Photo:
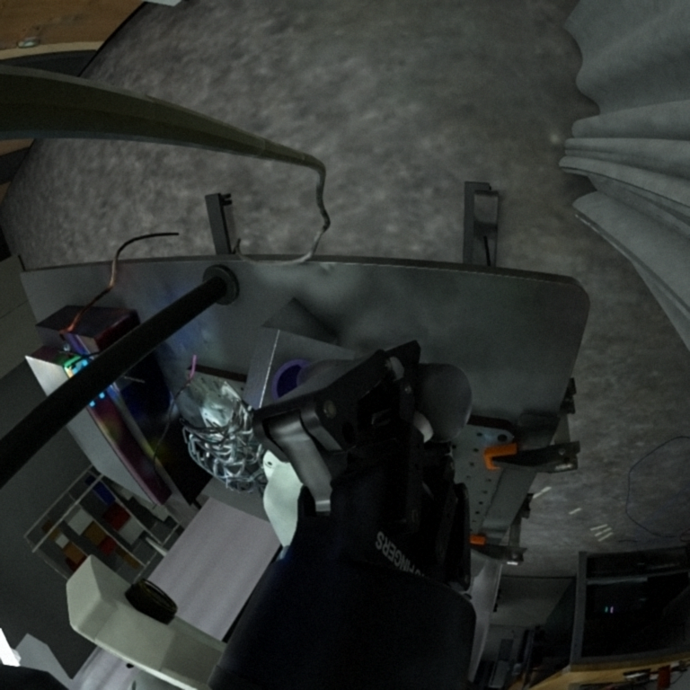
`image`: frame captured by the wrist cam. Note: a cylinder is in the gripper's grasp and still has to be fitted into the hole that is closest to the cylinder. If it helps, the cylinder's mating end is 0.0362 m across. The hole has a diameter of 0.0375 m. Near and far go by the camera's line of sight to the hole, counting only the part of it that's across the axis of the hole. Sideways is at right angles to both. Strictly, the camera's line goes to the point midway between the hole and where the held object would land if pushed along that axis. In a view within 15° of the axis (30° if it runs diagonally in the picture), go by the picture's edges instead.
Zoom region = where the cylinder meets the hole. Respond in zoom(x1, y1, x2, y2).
zoom(240, 320, 360, 440)
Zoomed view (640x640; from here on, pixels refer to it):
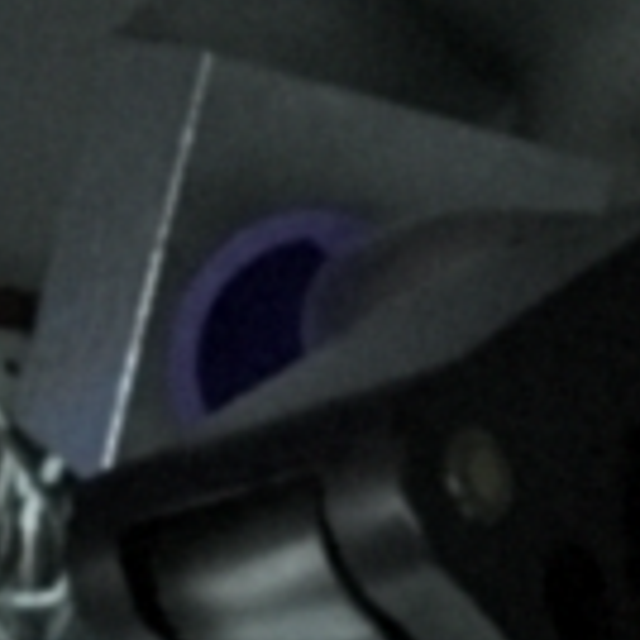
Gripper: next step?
Tilt the cylinder's tail end 4.6° down in the image, pivoting on its leading end. Move the cylinder 9.1 mm down in the image and 6.5 mm closer to the camera. Then guide it straight in.
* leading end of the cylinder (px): (368,320)
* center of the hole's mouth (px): (306,356)
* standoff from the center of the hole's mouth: 2.3 mm
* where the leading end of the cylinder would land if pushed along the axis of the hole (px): (362,317)
